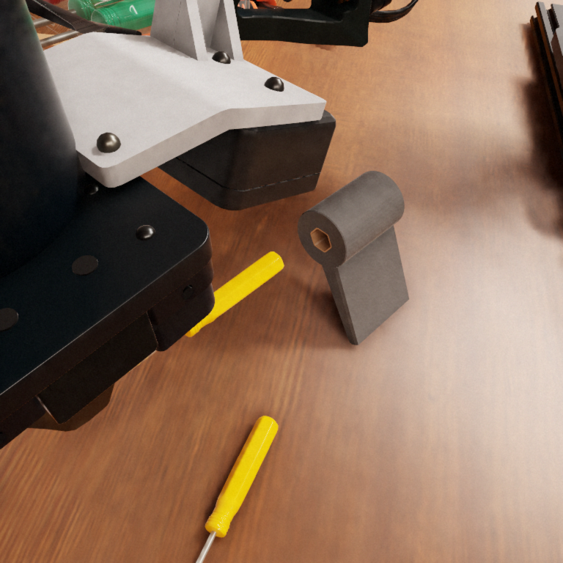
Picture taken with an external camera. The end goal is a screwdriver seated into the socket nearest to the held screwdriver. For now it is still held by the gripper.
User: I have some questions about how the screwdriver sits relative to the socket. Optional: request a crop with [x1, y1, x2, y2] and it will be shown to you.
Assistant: [230, 170, 390, 330]
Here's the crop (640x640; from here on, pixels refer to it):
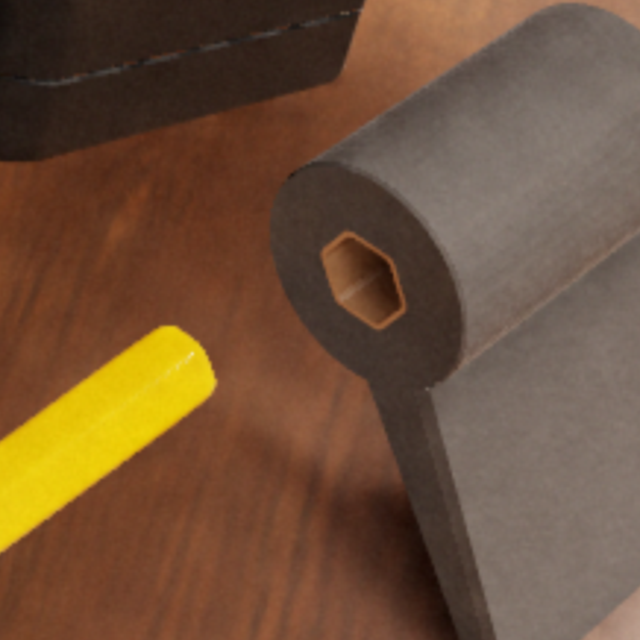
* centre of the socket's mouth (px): [363, 280]
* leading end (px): [192, 356]
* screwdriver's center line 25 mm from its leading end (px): [22, 481]
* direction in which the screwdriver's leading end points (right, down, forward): [0.68, -0.52, 0.52]
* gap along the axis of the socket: 26.5 mm
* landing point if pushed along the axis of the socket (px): [355, 242]
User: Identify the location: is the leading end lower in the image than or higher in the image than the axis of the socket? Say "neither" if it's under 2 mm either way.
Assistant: higher
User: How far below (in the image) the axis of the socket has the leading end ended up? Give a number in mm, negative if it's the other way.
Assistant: -4.0
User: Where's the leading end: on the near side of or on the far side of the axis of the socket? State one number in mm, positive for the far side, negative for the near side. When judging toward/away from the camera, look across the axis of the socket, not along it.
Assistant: -2.8
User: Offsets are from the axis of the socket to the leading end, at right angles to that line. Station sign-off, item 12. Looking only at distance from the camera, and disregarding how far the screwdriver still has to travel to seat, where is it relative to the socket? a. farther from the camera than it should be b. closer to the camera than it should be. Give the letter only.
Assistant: b
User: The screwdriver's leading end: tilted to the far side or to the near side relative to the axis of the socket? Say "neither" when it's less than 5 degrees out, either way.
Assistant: neither
